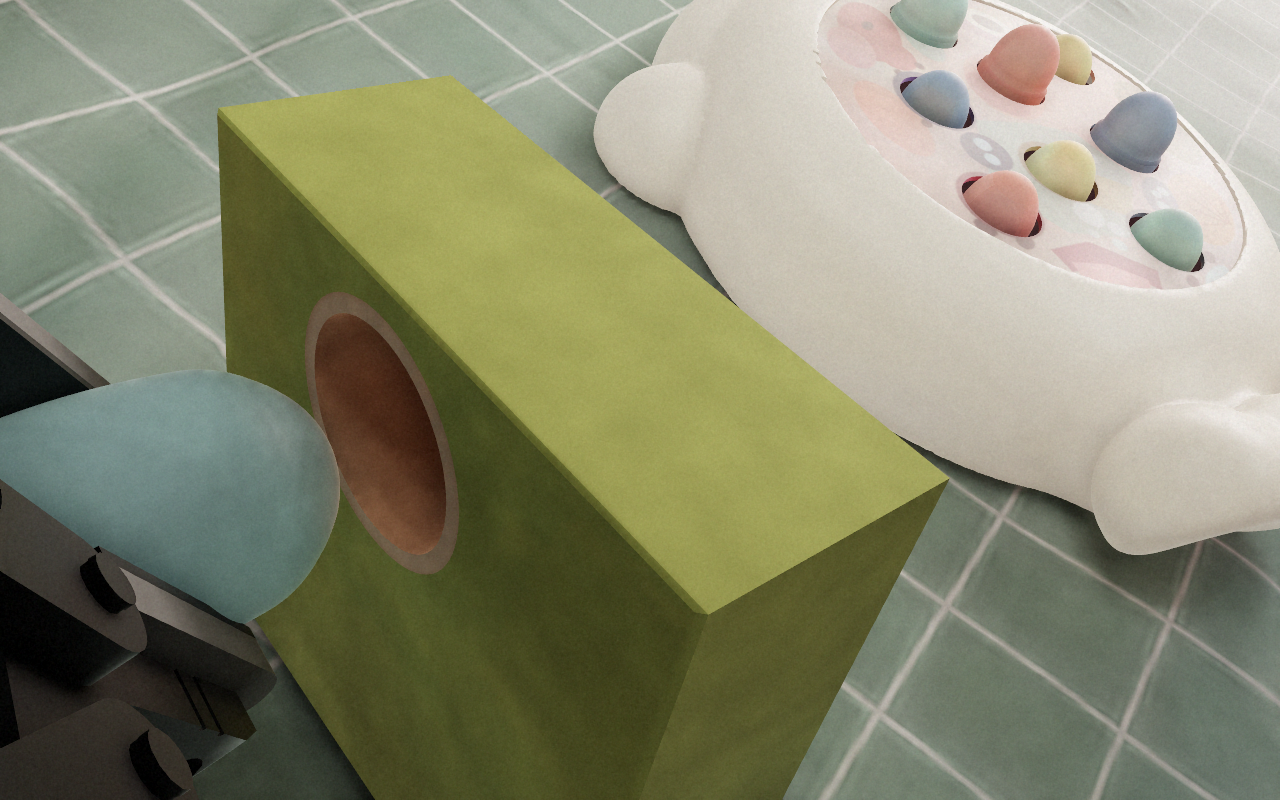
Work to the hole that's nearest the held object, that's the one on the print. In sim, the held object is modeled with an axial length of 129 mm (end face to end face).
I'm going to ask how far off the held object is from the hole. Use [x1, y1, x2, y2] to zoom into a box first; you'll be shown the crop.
[30, 130, 510, 610]
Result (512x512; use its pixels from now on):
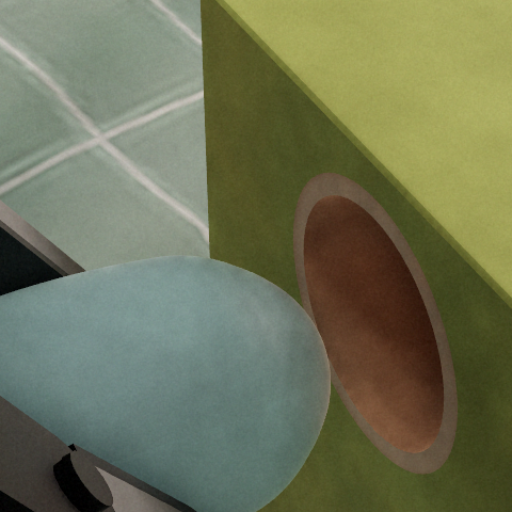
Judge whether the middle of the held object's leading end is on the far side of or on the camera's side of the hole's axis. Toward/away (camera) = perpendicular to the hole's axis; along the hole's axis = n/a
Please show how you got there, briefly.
Leading end at [316, 344], hole at [369, 326]
Gap along the axis ≈ 5.8 mm
Pushed straight in, it lands at [360, 329]
Its miss has a component of 8.8 px away from the camera
Scale that way ≈ 3.4 px/mm
Offset = 8.8 / 3.4 = 2.6 mm
Answer: Far side
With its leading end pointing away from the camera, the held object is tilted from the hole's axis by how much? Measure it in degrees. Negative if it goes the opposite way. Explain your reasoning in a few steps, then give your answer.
Leading end at [316, 344]
20 mm back along its center line: [145, 405]
If it were straight, that would be at [146, 403]
The difference has a component of 1.0 px away from the camera
At about 2.32 px/mm, that's 1.0 / 2.32 = 0.4 mm
Its rear end leans asin(0.4 / 20) = 1° that way, so its leading end points towards the camera
Answer: -1
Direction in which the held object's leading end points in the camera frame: [0.76, -0.30, 0.58]
